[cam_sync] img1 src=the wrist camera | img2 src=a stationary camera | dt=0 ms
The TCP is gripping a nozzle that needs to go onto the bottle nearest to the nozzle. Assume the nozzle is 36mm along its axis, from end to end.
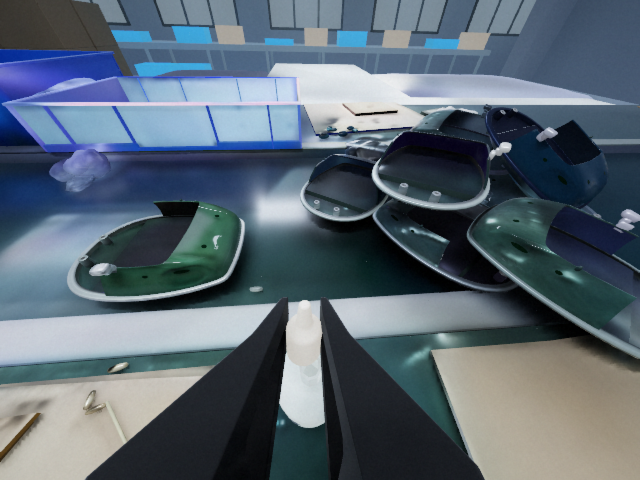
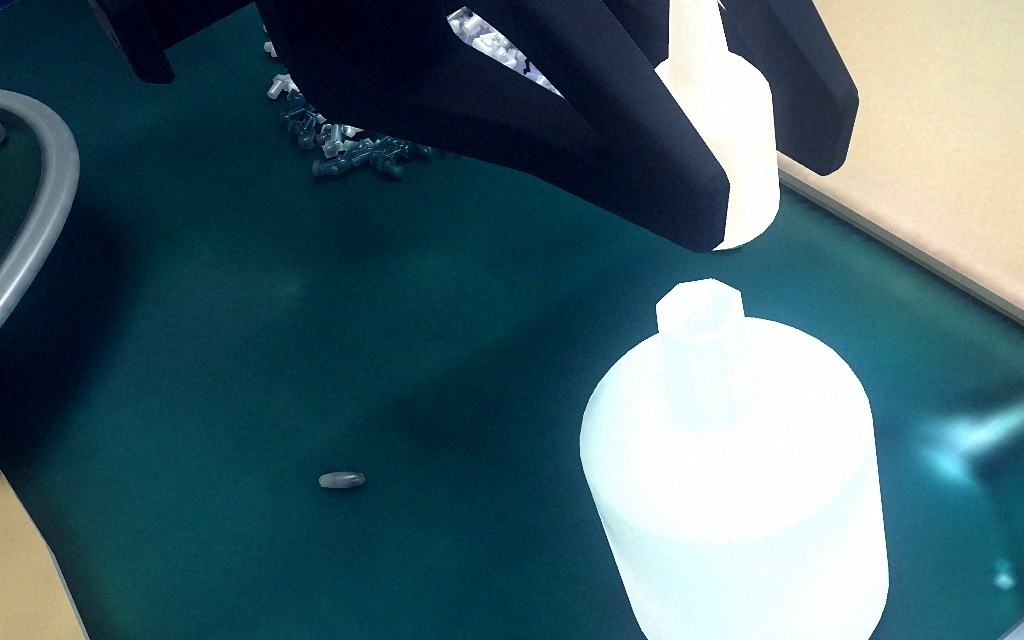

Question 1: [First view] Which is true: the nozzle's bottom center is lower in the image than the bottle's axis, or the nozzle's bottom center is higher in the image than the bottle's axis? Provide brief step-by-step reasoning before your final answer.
Bottom at (303,347), bottle at (310,366)
Gap along the axis ≈ 20.9 mm
Pushed straight on, it lands at (305,360)
Its miss has a component of 6.5 px toward the top of the picture
Scale that way ≈ 2.0 px/mm
Offset = 6.5 / 2.0 = 3.2 mm
So: higher
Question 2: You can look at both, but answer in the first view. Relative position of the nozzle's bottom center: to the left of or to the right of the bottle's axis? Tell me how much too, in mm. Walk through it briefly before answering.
Bottom at (303,347), bottle at (310,366)
Gap along the axis ≈ 20.9 mm
Pushed straight on, it lands at (305,360)
Its miss has a component of 5.4 px to the left
Scale that way ≈ 1.77 px/mm
Offset = 5.4 / 1.77 = 3.1 mm
So: left, 3.1 mm
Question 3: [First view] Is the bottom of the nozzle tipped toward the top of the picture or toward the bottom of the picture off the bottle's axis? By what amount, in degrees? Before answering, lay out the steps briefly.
Bottom at (303,347)
30 mm back along its center line: (302,311)
If it were straight, that would be at (301,322)
The difference has a component of 10.5 px toward the top of the picture
At about 2.4 px/mm, that's 10.5 / 2.4 = 4.4 mm
Its top leans asin(4.4 / 30) = 8° that way, so its bottom points toward the bottom of the picture
So: down, 8°
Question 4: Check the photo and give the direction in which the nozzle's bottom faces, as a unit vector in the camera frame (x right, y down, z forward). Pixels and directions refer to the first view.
[-0.03, 0.80, 0.60]
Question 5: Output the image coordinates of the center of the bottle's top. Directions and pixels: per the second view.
(699,310)
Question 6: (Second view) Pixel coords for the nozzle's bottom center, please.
(713,200)
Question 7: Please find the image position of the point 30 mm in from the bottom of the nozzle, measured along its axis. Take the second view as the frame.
(703,23)
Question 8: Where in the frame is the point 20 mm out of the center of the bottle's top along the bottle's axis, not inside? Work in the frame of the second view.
(680,205)
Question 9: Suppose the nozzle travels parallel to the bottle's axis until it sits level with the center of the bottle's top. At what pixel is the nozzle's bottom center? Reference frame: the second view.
(730,311)
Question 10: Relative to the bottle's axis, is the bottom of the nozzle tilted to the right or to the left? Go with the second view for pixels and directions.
left
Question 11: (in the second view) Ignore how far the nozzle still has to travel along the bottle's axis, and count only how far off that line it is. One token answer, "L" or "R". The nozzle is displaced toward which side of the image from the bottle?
R
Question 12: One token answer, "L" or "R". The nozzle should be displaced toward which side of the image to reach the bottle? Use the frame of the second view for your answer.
L
